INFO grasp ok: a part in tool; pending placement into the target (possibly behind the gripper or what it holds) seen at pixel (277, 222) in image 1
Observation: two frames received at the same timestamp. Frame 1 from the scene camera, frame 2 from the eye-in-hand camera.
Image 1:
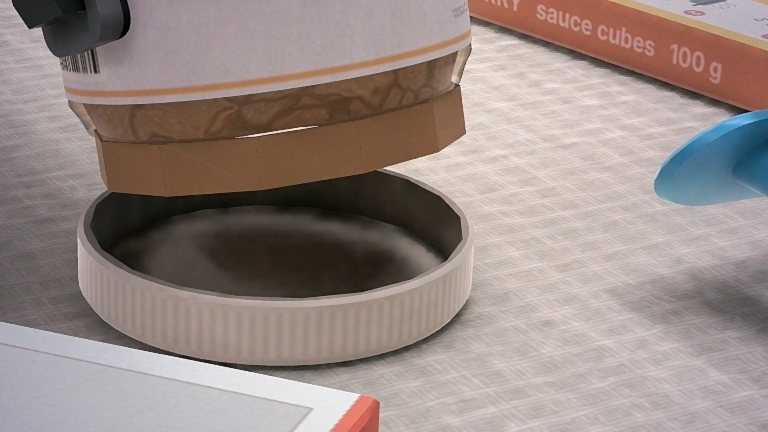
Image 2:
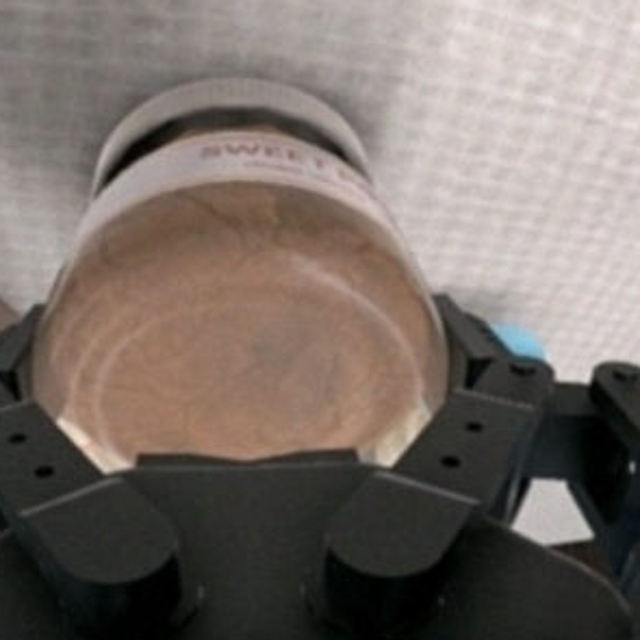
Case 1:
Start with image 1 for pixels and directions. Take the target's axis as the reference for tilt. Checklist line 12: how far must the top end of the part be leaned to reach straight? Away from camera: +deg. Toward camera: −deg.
-11°

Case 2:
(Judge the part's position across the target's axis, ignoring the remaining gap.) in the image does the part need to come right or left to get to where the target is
left

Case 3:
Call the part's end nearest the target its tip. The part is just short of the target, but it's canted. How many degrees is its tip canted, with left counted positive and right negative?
-9°

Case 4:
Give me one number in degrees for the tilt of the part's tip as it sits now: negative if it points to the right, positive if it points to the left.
-9°

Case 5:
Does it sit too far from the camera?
Yes.

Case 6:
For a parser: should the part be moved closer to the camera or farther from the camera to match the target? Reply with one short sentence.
It should be moved closer to the camera.

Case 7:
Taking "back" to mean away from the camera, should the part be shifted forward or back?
forward
